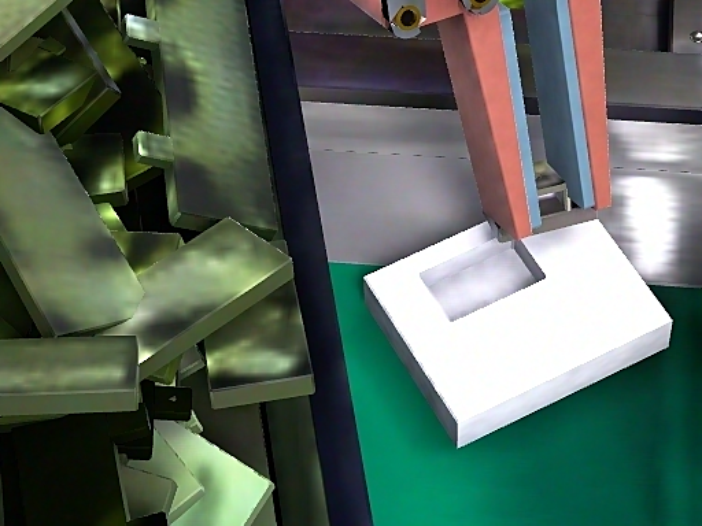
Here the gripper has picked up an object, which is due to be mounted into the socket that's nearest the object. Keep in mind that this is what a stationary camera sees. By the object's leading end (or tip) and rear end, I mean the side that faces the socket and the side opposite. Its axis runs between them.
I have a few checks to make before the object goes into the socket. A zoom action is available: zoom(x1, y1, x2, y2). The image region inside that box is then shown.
zoom(342, 0, 702, 360)
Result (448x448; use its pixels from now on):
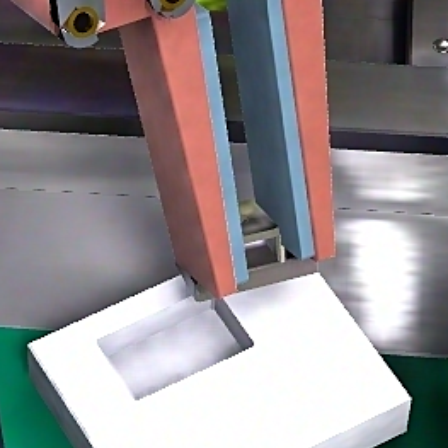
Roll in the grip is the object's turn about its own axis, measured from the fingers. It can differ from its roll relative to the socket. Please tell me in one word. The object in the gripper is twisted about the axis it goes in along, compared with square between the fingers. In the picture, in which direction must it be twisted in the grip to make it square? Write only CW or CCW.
CCW
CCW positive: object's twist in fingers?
-9°
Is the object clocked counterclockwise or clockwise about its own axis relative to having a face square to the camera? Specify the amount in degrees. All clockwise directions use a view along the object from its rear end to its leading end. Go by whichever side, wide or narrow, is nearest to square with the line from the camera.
Counterclockwise, 16°
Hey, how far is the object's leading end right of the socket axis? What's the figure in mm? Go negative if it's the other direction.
14
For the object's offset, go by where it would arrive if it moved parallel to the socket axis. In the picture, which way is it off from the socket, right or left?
right
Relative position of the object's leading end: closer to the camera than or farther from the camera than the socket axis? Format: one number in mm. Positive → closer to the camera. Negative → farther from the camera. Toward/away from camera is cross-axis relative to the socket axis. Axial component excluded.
-15
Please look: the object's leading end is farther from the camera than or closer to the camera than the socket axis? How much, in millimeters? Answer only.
Farther, 15 mm
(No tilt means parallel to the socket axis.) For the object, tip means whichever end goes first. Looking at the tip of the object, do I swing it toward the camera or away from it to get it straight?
Away
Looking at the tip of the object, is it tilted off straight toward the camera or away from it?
Toward
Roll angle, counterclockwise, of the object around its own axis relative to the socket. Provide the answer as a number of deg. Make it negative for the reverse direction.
-12
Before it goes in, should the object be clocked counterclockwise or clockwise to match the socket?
counterclockwise
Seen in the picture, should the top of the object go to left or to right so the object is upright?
right
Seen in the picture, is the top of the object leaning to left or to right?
left
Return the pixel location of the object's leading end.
(246, 267)
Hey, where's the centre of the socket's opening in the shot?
(175, 342)
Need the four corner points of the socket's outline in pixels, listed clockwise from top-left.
(94, 340), (213, 285), (256, 345), (135, 401)
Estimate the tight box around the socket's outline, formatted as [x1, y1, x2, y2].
[94, 285, 256, 401]
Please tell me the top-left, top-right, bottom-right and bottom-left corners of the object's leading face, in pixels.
(174, 262), (295, 233), (319, 272), (196, 303)
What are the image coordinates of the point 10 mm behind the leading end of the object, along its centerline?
(243, 228)
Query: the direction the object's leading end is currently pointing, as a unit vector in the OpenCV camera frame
[0.12, 0.79, 0.60]
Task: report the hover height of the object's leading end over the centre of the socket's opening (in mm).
7 mm
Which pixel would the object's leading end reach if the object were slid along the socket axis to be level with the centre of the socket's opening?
(245, 286)
